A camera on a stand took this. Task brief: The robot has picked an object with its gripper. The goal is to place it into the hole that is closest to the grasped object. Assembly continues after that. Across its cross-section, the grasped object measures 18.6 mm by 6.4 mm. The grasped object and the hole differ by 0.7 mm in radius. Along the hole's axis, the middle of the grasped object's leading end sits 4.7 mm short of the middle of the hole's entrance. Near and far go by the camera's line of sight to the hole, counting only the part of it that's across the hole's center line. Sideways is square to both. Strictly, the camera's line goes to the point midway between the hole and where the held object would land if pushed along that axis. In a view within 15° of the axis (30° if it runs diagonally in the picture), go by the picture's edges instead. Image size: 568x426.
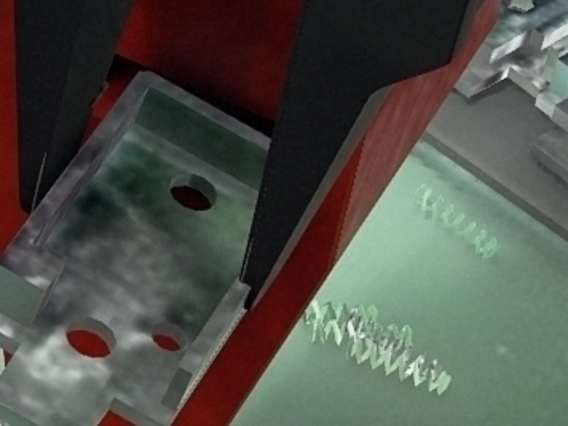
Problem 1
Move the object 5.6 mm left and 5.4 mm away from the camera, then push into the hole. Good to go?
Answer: No. Roll the object 9° counterclockwise, as seen from its back end. Then make that move, and slide it straight in.

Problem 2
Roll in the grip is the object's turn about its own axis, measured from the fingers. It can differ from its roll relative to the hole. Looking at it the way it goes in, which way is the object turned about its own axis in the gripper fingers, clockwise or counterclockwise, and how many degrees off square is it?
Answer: 8° clockwise

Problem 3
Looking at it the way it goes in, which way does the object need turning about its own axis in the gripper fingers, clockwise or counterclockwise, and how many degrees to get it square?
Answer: 8° counterclockwise
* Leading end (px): (224, 143)
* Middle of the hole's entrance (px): (168, 112)
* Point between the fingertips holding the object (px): (151, 263)
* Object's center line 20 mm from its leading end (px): (129, 278)
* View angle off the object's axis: 43°
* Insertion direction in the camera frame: [0.38, -0.51, 0.78]
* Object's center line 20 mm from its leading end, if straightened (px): (126, 278)
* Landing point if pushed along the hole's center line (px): (246, 113)
